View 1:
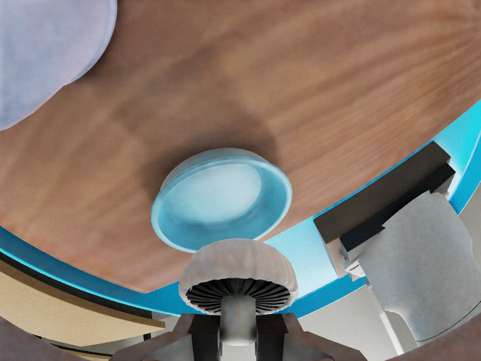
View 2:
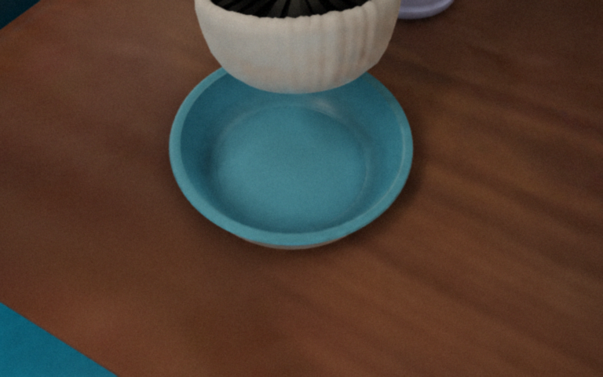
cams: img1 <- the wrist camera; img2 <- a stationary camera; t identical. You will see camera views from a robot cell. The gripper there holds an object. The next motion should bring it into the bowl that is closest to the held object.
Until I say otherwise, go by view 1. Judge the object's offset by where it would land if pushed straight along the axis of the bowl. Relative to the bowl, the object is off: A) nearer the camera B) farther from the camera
A

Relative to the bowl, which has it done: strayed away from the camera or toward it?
toward

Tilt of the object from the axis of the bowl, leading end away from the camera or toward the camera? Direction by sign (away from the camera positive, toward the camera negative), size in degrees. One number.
7.5

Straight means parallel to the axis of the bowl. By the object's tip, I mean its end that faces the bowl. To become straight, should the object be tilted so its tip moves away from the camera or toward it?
It should be tilted so its tip moves toward the camera.

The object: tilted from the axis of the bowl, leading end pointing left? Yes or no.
no

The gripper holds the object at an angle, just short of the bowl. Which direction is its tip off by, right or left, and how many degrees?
Right, 14.6 degrees
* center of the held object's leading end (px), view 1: [238, 260]
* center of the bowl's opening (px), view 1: [225, 217]
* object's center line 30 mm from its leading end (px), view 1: [238, 328]
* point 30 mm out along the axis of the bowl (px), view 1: [241, 270]
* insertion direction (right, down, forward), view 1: [-0.26, -0.67, 0.69]
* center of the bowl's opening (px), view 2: [291, 132]
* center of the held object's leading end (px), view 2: [301, 61]
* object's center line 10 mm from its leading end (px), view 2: [299, 21]
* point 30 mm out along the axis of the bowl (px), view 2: [292, 53]
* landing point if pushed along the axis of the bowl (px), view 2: [299, 128]
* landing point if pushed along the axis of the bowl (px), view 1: [224, 213]
